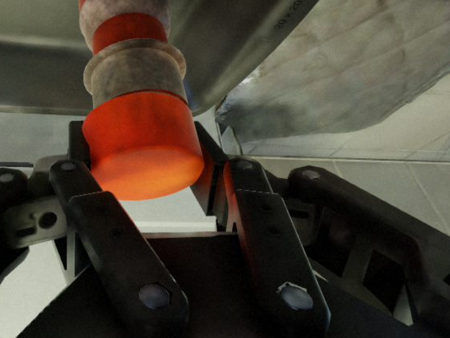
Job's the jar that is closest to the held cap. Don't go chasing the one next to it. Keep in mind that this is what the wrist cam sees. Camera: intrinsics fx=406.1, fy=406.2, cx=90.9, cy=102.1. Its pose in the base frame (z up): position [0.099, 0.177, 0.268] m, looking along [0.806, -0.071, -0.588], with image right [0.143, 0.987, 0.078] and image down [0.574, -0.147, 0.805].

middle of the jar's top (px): (141, 118)
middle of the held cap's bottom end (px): (136, 125)
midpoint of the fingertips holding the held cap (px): (132, 141)
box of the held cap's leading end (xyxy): [81, 92, 191, 152]
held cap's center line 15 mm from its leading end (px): (141, 159)
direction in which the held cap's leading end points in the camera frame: [-0.07, -0.80, 0.59]

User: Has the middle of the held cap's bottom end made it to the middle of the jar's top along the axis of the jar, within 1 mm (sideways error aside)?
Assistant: no
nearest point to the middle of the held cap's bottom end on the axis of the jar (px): (143, 127)
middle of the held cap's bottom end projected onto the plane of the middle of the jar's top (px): (134, 116)

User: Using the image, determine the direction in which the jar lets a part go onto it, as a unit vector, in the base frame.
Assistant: [0.00, 0.00, -1.00]

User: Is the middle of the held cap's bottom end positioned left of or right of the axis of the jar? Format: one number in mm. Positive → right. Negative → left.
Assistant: -2.6

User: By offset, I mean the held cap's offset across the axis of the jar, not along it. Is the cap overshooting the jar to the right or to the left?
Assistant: left

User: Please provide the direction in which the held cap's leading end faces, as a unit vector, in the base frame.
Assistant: [0.00, 0.01, -1.00]

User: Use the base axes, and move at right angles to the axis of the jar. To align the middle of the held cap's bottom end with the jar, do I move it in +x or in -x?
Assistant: +x

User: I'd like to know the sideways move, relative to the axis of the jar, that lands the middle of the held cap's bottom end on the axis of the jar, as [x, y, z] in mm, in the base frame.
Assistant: [2.3, 2.7, 0.0]

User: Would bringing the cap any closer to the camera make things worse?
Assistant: Yes

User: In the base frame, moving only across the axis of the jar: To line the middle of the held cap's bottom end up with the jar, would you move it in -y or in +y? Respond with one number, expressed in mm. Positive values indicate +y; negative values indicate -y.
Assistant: 2.7
